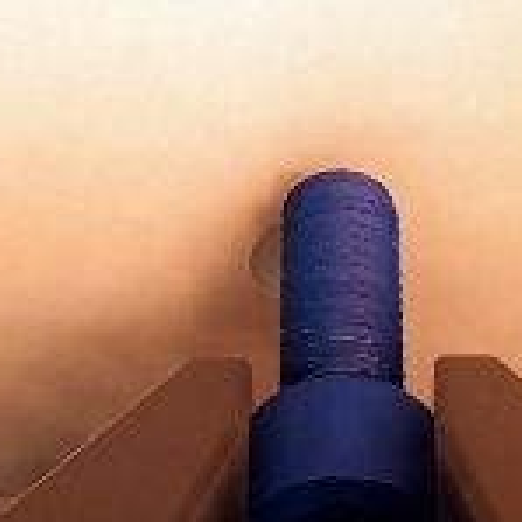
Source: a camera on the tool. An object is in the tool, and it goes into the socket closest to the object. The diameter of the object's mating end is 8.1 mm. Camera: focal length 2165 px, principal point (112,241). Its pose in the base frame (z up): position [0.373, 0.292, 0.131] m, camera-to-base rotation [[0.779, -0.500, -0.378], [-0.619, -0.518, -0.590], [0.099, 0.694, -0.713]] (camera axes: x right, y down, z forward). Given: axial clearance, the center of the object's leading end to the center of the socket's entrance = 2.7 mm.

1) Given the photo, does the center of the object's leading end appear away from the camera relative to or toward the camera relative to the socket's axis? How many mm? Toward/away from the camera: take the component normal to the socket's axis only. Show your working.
Leading end at (340,211), socket at (312,258)
Gap along the axis ≈ 2.7 mm
Pushed straight in, it lands at (333,185)
Its miss has a component of 65.5 px toward the camera
Scale that way ≈ 9.82 px/mm
Offset = 65.5 / 9.82 = 6.7 mm
So: toward, 6.7 mm
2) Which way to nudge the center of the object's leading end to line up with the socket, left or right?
left
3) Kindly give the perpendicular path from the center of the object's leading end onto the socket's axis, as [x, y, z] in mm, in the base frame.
[-5.3, -4.9, 0.0]
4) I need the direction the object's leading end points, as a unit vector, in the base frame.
[0.14, -0.08, -0.99]
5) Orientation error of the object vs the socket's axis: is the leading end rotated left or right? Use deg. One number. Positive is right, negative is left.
10
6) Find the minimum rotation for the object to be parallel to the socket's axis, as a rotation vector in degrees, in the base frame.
[5, 8, 0]
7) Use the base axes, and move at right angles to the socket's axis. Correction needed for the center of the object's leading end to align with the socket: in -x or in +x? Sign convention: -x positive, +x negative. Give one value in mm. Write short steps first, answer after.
Move right ≈ -2.7 mm, along [0.91, -0.42, 0.00]
Move away from the camera ≈ 6.7 mm, along [-0.42, -0.91, 0.00]
x: -2.7 × 0.91 + 6.7 × -0.42 = -5.3 mm
So: 5.3
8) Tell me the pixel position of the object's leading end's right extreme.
(398,204)
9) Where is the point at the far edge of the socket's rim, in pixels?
(322,299)
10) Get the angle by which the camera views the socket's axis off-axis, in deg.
46°
